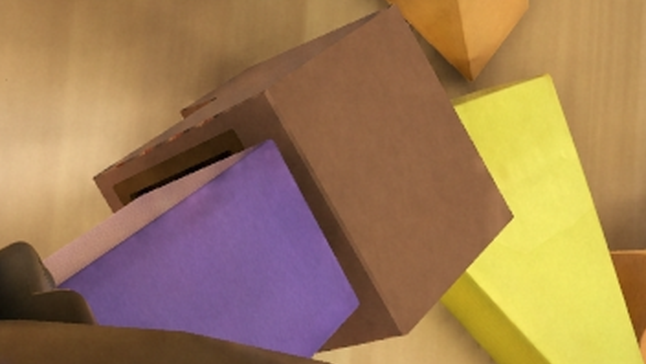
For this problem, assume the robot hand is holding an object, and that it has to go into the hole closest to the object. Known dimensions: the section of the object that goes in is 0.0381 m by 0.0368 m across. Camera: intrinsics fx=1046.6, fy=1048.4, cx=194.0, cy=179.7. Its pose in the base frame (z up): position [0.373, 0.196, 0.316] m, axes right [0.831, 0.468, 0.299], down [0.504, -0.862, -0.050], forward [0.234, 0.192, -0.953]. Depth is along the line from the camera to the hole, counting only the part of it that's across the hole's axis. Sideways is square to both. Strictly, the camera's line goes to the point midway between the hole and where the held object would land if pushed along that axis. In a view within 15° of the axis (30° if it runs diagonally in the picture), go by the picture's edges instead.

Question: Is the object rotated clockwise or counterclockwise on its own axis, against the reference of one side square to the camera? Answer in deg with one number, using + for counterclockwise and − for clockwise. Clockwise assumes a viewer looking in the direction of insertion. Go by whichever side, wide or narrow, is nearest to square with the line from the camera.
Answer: -15
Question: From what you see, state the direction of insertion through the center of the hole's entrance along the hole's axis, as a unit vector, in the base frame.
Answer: [0.45, 0.79, -0.42]
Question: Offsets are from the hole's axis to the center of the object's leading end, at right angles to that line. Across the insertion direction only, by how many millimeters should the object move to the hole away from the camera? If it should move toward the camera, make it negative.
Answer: +24.6 mm
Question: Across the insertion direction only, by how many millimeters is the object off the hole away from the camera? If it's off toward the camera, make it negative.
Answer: -24.6 mm
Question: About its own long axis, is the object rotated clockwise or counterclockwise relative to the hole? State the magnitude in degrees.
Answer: 1° clockwise
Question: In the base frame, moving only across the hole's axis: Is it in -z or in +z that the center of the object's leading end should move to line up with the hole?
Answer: -z
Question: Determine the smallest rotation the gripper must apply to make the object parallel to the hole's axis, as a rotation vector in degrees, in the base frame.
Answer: [6, -3, 1]
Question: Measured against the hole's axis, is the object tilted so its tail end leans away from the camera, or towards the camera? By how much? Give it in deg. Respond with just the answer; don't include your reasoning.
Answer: 7° towards
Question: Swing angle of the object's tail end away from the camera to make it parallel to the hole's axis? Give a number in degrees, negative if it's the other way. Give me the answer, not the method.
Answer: 7
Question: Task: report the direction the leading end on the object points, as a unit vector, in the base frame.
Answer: [0.44, 0.73, -0.52]
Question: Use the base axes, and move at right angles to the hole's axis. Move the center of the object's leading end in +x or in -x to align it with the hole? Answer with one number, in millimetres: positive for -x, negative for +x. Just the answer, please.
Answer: 3.7
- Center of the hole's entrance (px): [217, 244]
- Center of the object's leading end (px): [246, 246]
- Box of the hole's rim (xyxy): [128, 148, 316, 326]
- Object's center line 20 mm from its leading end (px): [192, 292]
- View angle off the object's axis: 42°
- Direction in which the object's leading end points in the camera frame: [0.55, -0.38, 0.74]
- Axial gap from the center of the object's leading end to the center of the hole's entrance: 14.8 mm
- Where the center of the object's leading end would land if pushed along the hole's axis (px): [287, 213]
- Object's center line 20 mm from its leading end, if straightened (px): [184, 297]
